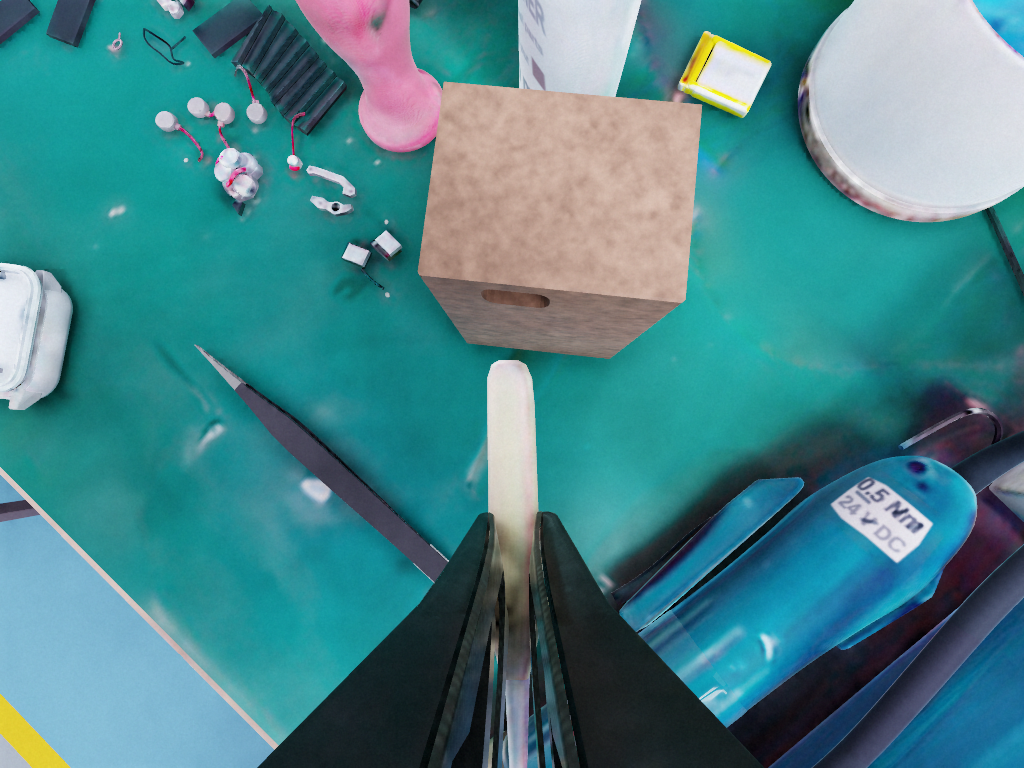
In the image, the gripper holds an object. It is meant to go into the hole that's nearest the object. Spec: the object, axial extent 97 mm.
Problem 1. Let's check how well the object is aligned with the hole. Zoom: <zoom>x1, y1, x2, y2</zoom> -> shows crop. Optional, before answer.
<zoom>390, 230, 710, 550</zoom>
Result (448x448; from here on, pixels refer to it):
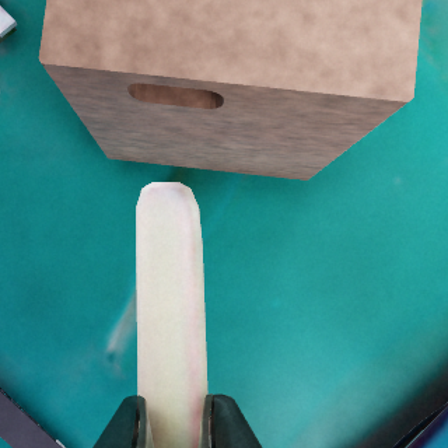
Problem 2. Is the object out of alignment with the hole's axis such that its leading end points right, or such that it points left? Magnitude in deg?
8° left
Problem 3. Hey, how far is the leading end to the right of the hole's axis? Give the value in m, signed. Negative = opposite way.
0.0001
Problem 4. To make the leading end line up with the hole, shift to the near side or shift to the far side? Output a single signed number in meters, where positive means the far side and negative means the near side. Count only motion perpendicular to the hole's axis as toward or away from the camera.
-0.0004
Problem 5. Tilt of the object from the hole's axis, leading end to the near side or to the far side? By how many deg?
1° to the near side
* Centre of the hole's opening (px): (175, 96)
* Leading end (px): (166, 182)
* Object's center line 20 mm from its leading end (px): (168, 310)
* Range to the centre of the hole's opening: 10.4 cm
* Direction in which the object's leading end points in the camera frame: [-0.02, -1.00, 0.07]
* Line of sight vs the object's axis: 83°
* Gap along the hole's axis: 0.0137 m
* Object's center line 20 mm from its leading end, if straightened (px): (151, 310)
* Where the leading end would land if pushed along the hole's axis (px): (176, 97)
